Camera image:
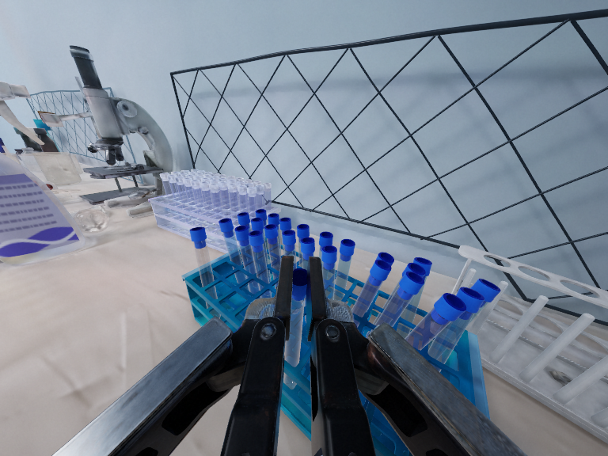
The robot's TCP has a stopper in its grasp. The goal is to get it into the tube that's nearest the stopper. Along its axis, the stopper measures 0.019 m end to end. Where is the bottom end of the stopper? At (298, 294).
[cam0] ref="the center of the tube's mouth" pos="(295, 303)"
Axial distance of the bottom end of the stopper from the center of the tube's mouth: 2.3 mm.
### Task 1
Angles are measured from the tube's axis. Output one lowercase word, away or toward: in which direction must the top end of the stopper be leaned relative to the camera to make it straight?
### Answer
away
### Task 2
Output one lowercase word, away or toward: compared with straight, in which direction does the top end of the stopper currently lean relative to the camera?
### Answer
toward
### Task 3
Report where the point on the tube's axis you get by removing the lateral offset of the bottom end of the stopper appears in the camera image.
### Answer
(295, 300)
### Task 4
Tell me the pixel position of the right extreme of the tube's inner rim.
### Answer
(303, 303)
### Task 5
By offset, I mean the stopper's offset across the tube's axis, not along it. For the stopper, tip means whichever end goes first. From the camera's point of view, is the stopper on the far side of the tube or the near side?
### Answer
The far side
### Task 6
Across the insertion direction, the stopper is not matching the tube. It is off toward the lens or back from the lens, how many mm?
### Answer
Back from the lens, 5.1 mm.
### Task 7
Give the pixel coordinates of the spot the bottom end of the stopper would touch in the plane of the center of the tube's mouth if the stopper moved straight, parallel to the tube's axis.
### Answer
(298, 297)
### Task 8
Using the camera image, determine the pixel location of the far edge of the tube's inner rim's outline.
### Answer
(295, 297)
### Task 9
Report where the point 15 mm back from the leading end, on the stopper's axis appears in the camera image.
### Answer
(299, 280)
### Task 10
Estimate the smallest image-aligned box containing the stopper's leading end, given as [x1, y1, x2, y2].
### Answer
[290, 288, 306, 301]
